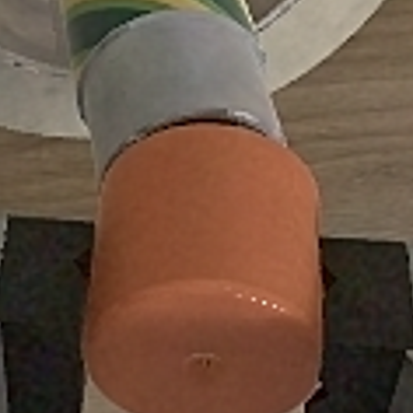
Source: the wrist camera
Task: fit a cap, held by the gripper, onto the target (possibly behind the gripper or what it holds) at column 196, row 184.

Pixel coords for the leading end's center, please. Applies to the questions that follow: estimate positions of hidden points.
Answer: [209, 204]
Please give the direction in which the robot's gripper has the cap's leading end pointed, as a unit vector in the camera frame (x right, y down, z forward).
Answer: [0.06, -0.71, 0.70]
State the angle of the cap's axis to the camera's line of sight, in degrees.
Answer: 46
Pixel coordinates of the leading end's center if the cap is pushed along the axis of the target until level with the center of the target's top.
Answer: [201, 175]
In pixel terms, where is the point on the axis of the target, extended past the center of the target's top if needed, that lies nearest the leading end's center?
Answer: [204, 214]
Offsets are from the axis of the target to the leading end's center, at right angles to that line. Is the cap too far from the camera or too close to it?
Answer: Too close to the camera, by 1.4 mm.
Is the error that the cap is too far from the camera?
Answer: No
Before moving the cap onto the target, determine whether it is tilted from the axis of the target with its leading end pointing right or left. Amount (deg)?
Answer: 12° right
